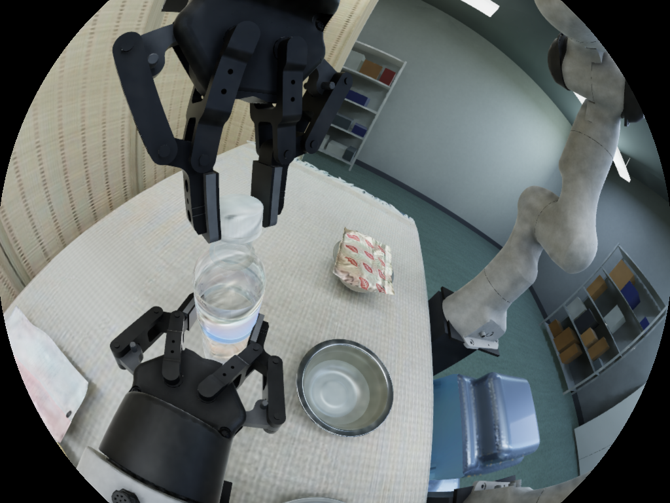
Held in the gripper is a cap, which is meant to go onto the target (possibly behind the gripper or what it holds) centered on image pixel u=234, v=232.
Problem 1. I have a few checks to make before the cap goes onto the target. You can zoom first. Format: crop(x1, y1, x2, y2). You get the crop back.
crop(200, 180, 300, 280)
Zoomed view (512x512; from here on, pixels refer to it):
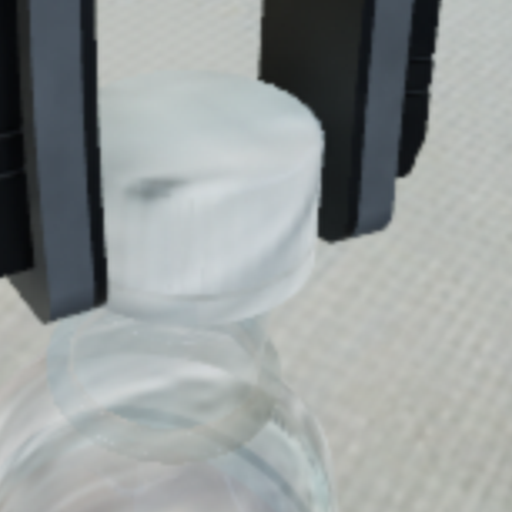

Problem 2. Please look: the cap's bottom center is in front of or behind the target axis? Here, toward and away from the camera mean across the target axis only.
In front

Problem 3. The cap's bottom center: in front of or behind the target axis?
In front

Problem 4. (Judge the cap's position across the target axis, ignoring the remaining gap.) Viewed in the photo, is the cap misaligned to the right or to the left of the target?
Right

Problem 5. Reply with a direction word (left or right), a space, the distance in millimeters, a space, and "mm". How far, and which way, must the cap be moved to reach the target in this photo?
left 0.7 mm

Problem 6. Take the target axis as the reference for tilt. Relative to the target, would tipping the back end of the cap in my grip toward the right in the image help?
Yes

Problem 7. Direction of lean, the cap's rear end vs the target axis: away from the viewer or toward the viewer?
Away

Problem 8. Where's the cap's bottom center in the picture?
(187, 248)

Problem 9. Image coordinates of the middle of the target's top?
(177, 269)

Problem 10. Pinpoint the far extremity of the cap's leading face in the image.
(200, 183)

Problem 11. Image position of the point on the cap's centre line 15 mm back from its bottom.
(190, 133)

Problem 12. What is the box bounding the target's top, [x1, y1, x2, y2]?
[76, 205, 276, 342]

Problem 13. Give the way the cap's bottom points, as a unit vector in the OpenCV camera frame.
[-0.24, 0.79, 0.57]

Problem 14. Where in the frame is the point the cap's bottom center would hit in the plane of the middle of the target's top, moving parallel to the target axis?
(181, 281)

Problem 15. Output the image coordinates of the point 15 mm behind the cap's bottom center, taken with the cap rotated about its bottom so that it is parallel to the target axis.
(206, 144)

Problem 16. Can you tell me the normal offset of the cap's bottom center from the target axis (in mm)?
2.2 mm
